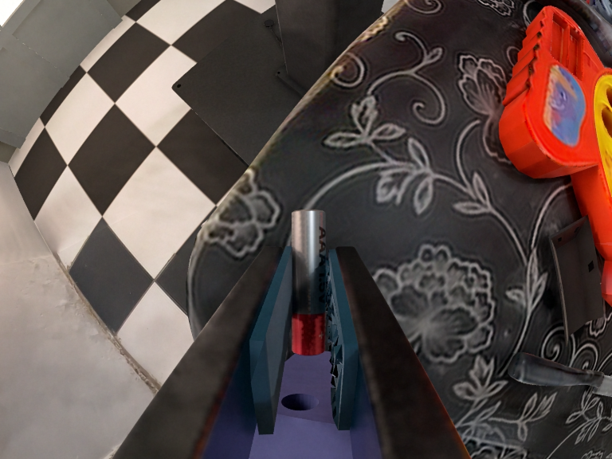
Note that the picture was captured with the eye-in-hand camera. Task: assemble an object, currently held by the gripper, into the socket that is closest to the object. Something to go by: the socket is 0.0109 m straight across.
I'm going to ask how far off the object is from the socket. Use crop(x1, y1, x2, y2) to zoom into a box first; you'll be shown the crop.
crop(190, 249, 400, 459)
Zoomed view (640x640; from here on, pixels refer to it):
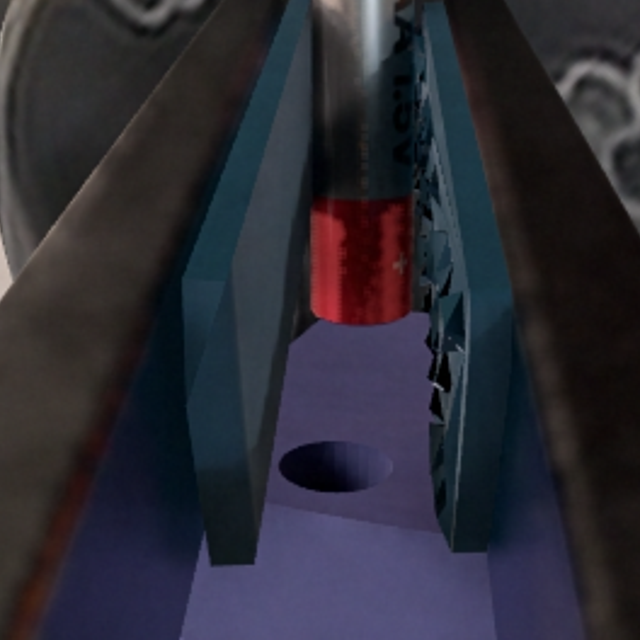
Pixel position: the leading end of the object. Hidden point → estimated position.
(361, 321)
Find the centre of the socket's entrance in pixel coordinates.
(335, 465)
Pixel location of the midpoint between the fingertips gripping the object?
(363, 87)
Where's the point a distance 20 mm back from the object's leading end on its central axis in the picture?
(362, 130)
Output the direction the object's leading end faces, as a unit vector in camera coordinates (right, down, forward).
[0.00, 1.00, -0.07]
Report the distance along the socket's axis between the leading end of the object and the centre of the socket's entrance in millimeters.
12.3 mm
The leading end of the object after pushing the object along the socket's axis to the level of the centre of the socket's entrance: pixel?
(360, 426)
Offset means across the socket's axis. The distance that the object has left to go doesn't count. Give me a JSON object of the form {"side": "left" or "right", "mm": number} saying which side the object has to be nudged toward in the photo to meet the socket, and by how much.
{"side": "left", "mm": 2.4}
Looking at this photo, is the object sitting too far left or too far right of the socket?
It's sitting too far right.
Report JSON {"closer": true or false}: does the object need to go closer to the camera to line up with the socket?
{"closer": true}
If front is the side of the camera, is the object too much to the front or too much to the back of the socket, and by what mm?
Too much to the back, 9.0 mm.
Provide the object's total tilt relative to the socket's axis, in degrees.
1 deg
